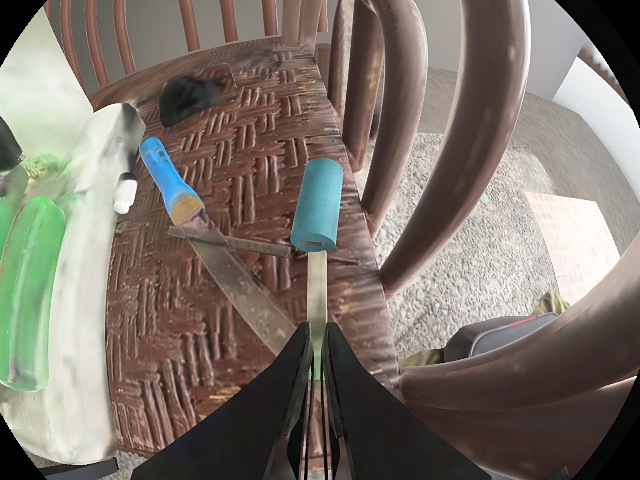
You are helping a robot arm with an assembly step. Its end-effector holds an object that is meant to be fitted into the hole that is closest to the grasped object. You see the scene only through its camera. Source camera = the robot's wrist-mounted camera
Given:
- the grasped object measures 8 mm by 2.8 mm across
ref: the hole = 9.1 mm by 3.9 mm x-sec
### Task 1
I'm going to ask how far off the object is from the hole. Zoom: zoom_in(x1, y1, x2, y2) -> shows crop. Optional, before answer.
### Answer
zoom_in(280, 230, 380, 330)
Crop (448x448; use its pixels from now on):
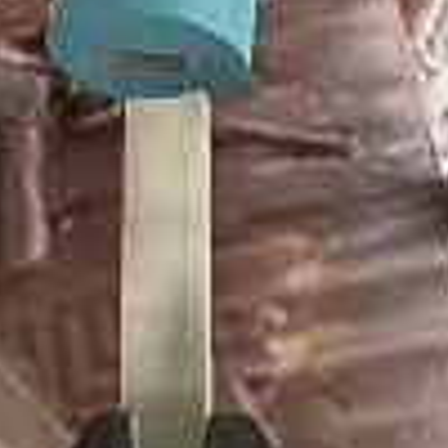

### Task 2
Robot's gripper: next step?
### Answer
Tilt the object's back end 7 deg to the left, pivoting on its leading end. Twist it 13 deg clockwise, as seen from its back end. Move the object 0.28 cm to the left and 0.21 cm toward the viewer. Then slide it straight in.

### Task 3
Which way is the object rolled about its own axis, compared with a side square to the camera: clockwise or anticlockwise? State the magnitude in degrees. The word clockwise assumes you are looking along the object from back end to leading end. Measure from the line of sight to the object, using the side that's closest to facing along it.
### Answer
anticlockwise, 15 deg
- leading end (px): (167, 100)
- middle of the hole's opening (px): (145, 59)
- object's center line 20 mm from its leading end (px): (166, 290)
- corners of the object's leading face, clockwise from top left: (125, 98), (202, 90), (208, 101), (133, 109)
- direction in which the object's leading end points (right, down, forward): [0.00, -0.90, 0.45]
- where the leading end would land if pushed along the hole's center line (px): (171, 72)
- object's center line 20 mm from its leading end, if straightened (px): (139, 288)
